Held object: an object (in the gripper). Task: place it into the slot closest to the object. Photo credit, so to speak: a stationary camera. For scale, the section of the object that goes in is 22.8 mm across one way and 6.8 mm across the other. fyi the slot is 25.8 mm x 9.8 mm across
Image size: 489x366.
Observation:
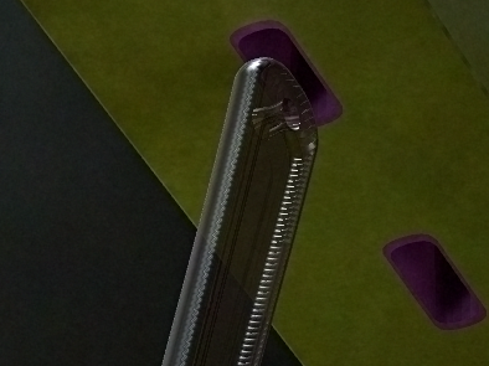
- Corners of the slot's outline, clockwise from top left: (232, 39), (279, 23), (340, 110), (294, 125)
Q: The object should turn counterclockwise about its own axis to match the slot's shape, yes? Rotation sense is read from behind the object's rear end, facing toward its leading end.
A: No
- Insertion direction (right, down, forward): [0.06, -0.74, 0.66]
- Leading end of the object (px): (284, 82)
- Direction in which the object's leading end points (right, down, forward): [0.20, -0.66, 0.72]
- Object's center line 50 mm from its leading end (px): (236, 262)
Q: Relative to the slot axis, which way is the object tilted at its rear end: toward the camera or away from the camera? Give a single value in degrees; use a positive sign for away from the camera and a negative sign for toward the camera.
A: -6
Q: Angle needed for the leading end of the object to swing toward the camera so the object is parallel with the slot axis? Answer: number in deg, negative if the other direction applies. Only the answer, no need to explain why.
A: 6
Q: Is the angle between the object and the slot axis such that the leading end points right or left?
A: Right
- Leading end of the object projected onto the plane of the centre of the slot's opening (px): (284, 74)
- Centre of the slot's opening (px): (287, 75)
